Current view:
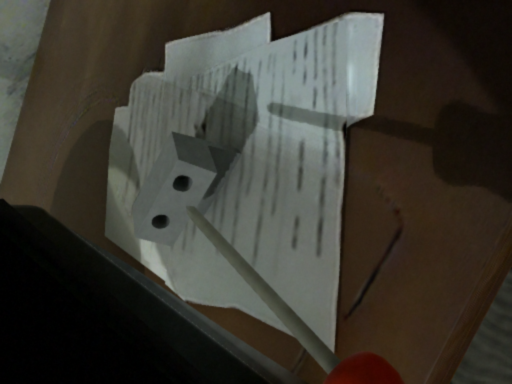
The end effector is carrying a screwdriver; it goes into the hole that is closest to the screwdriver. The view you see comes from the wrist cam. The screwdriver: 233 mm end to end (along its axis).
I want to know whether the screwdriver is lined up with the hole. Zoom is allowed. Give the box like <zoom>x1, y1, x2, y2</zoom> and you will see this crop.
<zoom>120, 140, 240, 260</zoom>
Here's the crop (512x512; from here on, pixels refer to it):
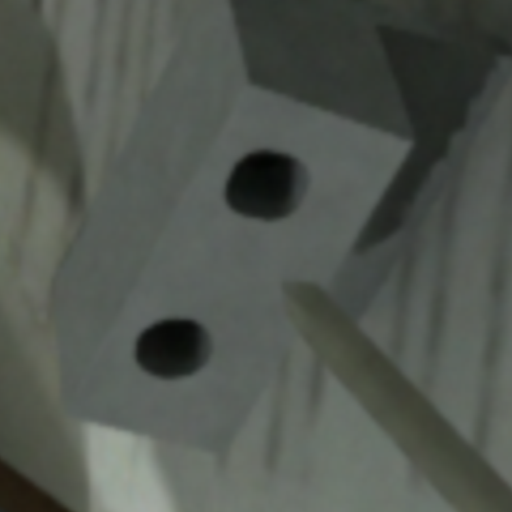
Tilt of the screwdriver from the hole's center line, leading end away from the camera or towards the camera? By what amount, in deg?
Away, 7 degrees
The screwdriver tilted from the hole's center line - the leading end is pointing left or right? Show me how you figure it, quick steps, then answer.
Leading end at (285, 283)
30 mm back along its center line: (392, 400)
If it were straight, that would be at (324, 450)
The difference has a component of 77.4 px right
At about 9.36 px/mm, that's 77.4 / 9.36 = 8.3 mm
Its back end leans asin(8.3 / 30) = 16° that way, so its leading end points left
So: Left
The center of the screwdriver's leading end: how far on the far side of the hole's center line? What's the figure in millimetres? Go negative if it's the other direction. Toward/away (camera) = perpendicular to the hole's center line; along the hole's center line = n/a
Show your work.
Leading end at (285, 283), hole at (267, 185)
Gap along the axis ≈ 28.7 mm
Pushed straight in, it lands at (254, 152)
Its miss has a component of 35.2 px towards the camera
Scale that way ≈ 6.22 px/mm
Offset = 35.2 / 6.22 = 5.7 mm
So: -5.7
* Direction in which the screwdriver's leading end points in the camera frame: [-0.50, -0.39, 0.77]
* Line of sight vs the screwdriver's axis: 35 degrees
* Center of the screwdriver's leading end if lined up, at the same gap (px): (299, 318)
